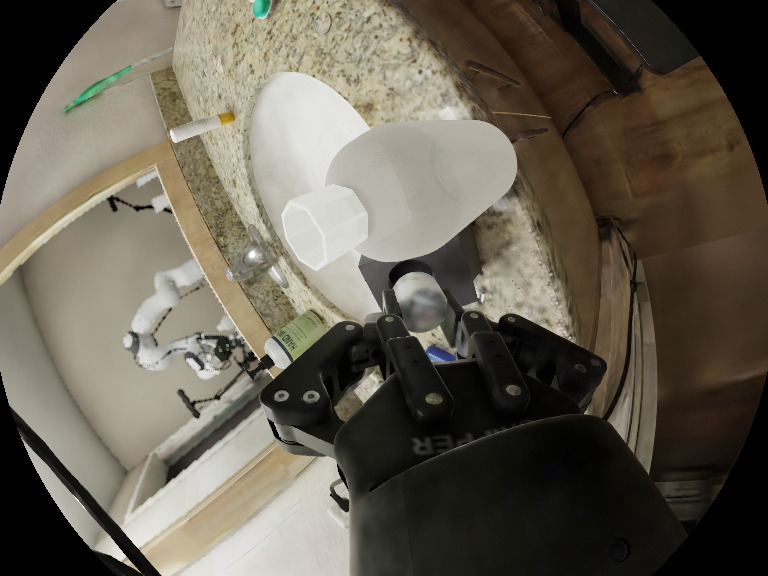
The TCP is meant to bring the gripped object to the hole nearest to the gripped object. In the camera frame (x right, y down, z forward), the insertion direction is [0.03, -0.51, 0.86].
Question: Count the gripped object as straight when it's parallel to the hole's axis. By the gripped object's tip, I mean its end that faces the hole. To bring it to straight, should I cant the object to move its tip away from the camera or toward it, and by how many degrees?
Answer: Tip toward the camera, 4°

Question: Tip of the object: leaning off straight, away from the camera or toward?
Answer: Away

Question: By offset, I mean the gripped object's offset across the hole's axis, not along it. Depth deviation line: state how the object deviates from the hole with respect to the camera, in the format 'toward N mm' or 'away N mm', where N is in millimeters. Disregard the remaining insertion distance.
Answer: toward 1.8 mm

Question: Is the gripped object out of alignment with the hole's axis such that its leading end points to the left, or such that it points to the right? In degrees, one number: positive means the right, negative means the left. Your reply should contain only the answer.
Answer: -7

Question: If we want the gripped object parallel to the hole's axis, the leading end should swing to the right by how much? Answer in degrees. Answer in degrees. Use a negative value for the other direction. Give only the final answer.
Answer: 7
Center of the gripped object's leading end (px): [415, 294]
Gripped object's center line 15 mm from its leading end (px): [420, 305]
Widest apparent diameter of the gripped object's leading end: 48 px
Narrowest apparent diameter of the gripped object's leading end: 42 px
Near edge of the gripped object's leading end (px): [412, 272]
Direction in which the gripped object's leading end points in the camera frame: [-0.08, -0.43, 0.90]
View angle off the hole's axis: 30°
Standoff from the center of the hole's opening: 20.4 mm
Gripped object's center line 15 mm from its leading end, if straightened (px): [417, 307]
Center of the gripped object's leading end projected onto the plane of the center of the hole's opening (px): [413, 278]
